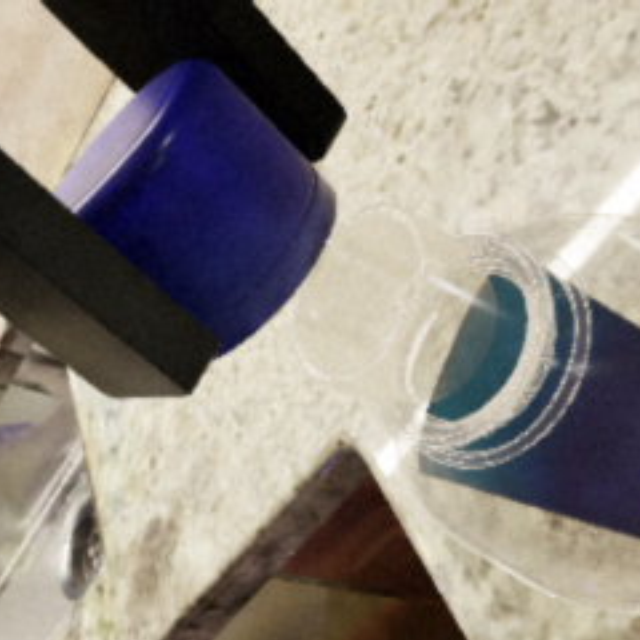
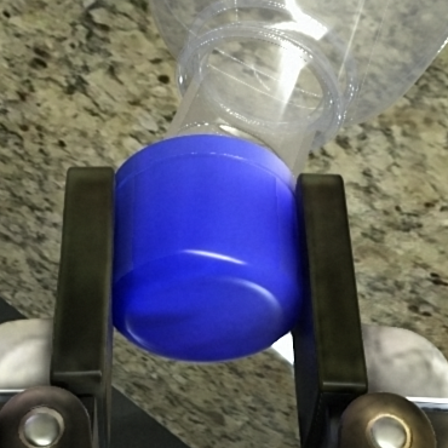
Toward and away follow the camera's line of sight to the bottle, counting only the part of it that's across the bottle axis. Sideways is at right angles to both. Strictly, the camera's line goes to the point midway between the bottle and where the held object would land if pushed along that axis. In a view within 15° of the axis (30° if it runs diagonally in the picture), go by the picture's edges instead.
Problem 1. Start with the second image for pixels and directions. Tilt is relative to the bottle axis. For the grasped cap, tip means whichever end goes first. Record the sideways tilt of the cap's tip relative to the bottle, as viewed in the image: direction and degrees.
Left, 18°
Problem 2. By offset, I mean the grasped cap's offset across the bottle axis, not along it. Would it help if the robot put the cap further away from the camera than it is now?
Yes
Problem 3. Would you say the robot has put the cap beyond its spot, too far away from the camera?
No
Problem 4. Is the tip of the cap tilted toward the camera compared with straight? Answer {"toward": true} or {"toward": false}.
{"toward": false}
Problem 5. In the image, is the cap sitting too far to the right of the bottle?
No
